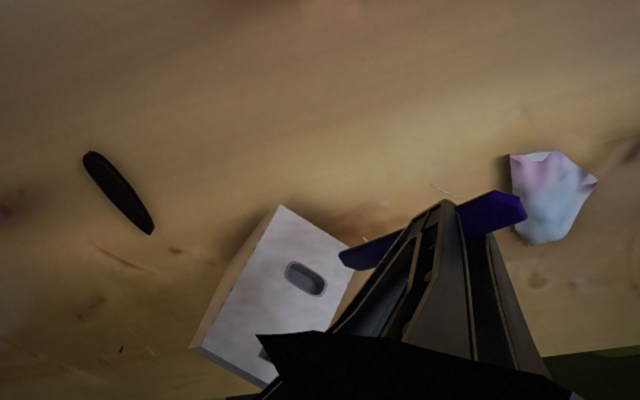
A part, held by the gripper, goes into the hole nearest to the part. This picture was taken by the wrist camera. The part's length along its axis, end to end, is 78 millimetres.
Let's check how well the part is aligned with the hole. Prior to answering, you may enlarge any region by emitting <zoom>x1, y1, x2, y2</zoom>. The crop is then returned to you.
<zoom>230, 210, 420, 400</zoom>
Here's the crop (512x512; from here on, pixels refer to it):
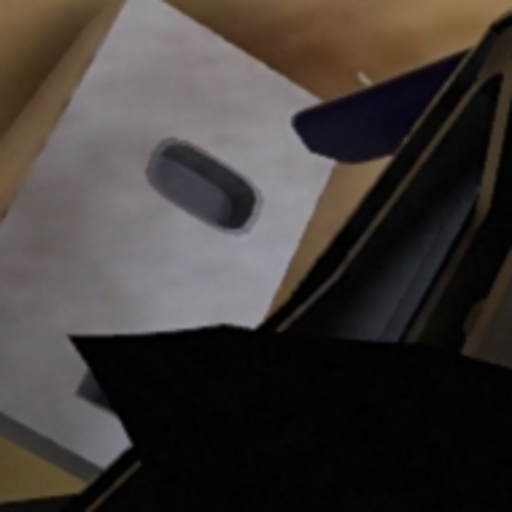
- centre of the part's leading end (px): (316, 143)
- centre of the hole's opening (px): (205, 186)
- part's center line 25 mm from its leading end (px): (423, 106)
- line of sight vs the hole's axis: 22 deg
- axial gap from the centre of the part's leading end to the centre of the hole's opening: 0.0338 m
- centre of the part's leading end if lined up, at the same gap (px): (296, 146)
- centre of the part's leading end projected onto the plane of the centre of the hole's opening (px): (222, 183)
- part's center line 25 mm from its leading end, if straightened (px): (407, 104)
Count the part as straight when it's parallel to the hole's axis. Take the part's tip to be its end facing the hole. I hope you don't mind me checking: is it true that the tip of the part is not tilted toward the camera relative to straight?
No
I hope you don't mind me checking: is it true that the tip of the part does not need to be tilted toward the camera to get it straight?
Yes
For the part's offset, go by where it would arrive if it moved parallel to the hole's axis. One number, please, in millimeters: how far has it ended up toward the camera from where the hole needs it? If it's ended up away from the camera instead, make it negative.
-2.8 mm
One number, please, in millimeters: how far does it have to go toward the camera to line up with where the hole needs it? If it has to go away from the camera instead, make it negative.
+2.8 mm
